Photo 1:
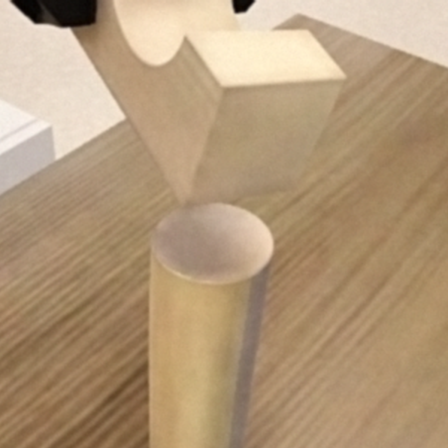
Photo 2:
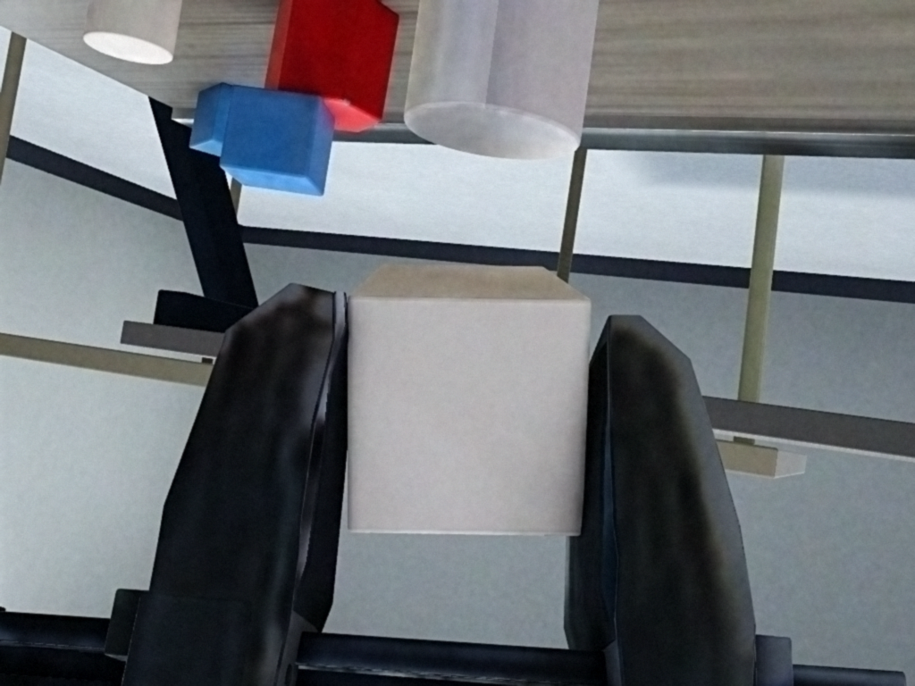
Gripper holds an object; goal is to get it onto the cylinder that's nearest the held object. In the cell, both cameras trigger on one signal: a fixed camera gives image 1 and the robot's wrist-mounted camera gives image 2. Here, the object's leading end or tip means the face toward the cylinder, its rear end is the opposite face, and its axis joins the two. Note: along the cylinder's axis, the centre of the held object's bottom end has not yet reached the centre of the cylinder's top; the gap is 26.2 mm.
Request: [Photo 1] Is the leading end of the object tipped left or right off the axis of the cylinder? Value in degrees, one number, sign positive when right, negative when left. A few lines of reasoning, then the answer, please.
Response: Leading end at (177, 102)
20 mm back along its center line: (199, 22)
If it were straight, that would be at (179, 13)
The difference has a component of 20.9 px right
At about 4.89 px/mm, that's 20.9 / 4.89 = 4.3 mm
Its rear end leans asin(4.3 / 20) = 12° that way, so its leading end points left
=> -12
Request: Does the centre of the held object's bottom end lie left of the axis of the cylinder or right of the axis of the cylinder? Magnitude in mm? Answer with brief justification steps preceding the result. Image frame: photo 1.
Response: Leading end at (177, 102), cylinder at (213, 238)
Gap along the axis ≈ 26.2 mm
Pushed straight on, it lands at (175, 198)
Its miss has a component of 39.8 px left
Scale that way ≈ 4.12 px/mm
Offset = 39.8 / 4.12 = 9.7 mm
=> left, 9.7 mm
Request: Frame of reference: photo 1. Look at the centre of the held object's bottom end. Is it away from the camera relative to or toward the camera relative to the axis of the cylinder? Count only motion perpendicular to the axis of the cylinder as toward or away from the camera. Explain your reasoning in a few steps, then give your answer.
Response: Photo 1: leading end at (177, 102), cylinder at (213, 238)
Photo 2: leading end at (465, 277), cylinder at (490, 137)
Let g be the gap along the axis, d the offset away from photo 1's camera, and s the offset to the right in photo 1
s ≈ -9.7 mm
In photo 1 it looks 29.6 mm out along the axis: 0.78 g + 0.62 d + 0.02 s = 29.6
In photo 2 it looks 20.6 mm out along the axis: 0.96 g - 0.23 d + 0.14 s = 20.6
Solving: g = 26.4 mm, d = 14.8 mm
=> away
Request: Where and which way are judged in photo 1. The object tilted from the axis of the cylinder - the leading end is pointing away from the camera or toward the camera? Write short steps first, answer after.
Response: If it were straight, the object would be seen about 61° from end-on
It's seen about 55° from end-on
Its rear end leans 61 - 55 = 6° toward the camera, so its leading end points away from the camera
=> away
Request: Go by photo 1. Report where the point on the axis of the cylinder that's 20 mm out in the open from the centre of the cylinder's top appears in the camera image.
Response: (218, 166)
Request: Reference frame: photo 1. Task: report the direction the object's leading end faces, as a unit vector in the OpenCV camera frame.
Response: [-0.32, 0.57, 0.76]
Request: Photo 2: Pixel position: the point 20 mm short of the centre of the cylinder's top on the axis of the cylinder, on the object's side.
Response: (473, 255)
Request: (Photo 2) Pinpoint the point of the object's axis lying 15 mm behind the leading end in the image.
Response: (463, 377)
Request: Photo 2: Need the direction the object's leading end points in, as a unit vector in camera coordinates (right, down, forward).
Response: [0.02, -0.99, -0.14]
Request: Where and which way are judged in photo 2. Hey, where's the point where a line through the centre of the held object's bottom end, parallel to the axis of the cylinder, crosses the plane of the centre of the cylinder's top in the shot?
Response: (491, 105)
